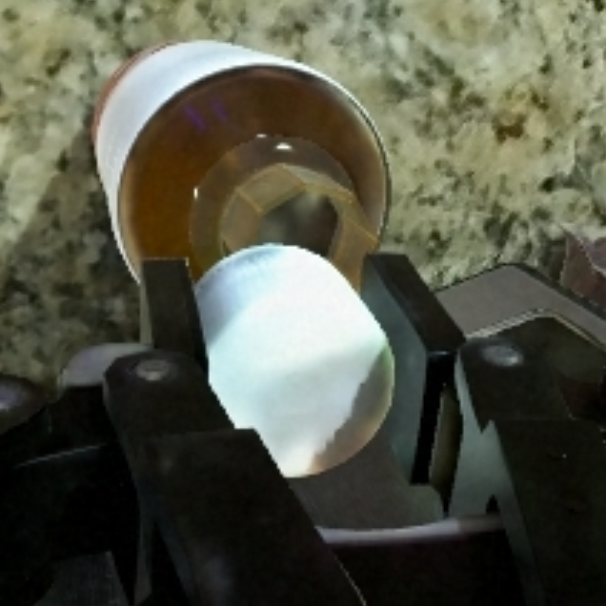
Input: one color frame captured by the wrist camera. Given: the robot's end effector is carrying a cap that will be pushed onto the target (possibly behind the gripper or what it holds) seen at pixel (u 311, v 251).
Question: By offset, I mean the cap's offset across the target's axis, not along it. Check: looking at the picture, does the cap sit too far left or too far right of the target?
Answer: Too far left
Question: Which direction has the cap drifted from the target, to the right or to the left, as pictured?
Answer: It has drifted to the left.
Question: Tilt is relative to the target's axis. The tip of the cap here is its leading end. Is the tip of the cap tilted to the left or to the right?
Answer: The tip is tilted to the right.
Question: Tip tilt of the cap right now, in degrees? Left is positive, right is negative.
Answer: -2°
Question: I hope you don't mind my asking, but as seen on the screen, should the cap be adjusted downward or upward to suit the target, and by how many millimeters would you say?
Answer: Upward, 10.0 mm
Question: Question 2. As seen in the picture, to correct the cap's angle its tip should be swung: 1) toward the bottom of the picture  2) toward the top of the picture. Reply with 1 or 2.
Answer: 1
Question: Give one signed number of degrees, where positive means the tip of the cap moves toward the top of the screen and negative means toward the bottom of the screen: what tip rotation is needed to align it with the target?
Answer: -5
